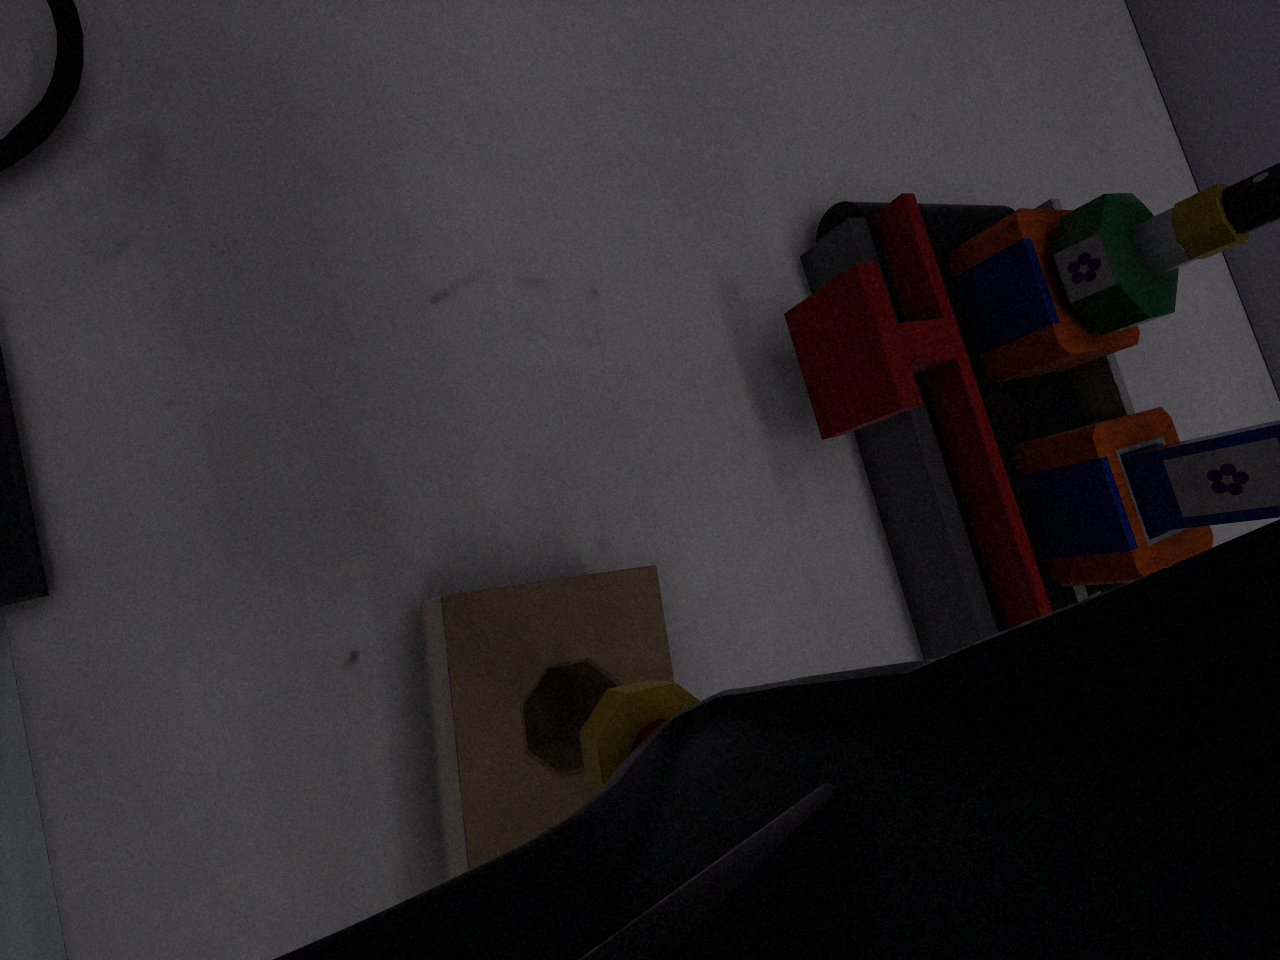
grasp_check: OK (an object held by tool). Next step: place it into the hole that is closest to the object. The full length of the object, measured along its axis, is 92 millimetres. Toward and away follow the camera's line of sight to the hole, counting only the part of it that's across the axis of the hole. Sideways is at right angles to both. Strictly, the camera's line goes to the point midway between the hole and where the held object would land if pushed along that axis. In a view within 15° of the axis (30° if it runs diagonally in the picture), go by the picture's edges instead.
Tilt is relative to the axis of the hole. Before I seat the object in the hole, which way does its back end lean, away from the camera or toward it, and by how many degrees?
Toward the camera, by 7.3 degrees.

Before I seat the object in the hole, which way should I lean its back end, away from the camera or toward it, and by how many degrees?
Away from the camera, by 7.3 degrees.
